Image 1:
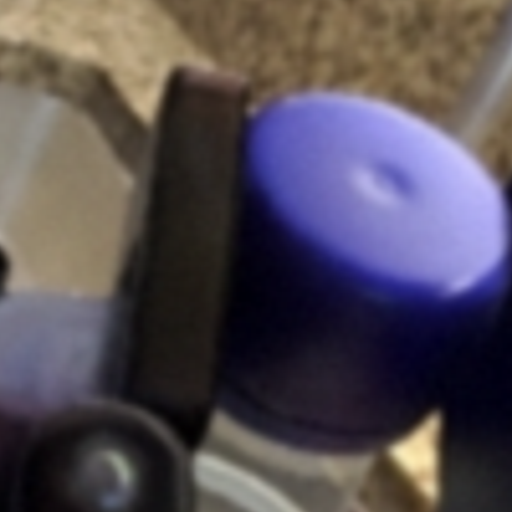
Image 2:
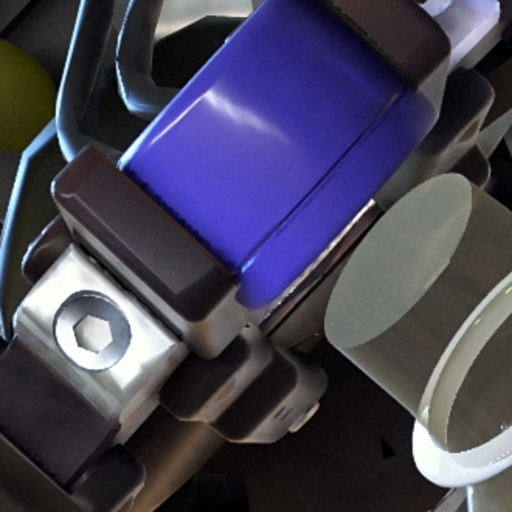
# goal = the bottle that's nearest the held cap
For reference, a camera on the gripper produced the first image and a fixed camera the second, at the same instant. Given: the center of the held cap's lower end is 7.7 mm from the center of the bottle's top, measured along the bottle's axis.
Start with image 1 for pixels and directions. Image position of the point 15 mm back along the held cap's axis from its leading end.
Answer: (357,236)
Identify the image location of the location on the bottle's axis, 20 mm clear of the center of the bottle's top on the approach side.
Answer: (360,239)
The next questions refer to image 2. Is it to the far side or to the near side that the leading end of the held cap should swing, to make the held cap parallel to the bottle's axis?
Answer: Far side
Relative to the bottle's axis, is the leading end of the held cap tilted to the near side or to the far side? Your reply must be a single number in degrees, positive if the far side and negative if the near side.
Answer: -19
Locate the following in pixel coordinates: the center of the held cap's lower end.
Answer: (348,213)
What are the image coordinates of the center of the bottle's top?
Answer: (397,259)
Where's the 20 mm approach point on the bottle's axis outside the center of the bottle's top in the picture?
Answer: (260,149)
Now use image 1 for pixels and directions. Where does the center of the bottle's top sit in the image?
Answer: (275,405)
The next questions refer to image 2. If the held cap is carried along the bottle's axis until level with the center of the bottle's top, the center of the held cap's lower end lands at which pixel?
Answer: (400,255)
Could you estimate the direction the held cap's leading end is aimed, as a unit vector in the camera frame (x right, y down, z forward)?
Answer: [0.73, 0.68, 0.10]
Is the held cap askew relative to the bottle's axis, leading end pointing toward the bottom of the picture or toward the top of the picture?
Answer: Down
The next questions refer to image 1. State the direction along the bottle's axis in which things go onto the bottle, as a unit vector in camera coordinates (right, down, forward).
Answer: [-0.43, 0.84, 0.32]
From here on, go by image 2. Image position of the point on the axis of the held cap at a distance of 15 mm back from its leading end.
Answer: (244,118)
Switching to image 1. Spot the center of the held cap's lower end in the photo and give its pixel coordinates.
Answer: (301,342)
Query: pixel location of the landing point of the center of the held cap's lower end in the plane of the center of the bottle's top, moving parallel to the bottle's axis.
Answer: (270,403)
